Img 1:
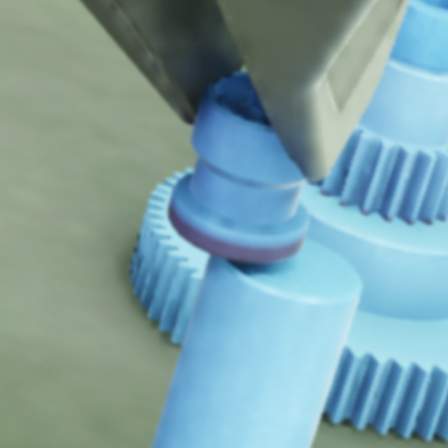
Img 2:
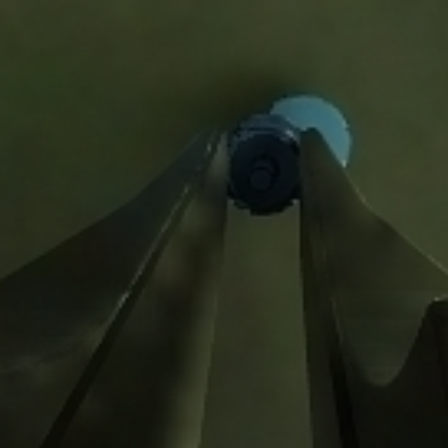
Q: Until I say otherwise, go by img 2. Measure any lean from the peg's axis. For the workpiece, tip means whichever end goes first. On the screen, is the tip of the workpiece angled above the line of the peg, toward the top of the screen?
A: Yes
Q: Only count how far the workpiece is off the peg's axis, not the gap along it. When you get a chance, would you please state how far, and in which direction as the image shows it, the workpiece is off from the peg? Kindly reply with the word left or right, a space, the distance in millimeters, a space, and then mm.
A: left 5.9 mm
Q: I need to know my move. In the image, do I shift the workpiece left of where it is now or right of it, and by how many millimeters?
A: Right of it, 5.9 mm
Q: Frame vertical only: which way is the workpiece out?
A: Toward the bottom
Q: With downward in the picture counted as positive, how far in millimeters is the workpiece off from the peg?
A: +2.2 mm
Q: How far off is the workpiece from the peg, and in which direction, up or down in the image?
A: 2.2 mm down
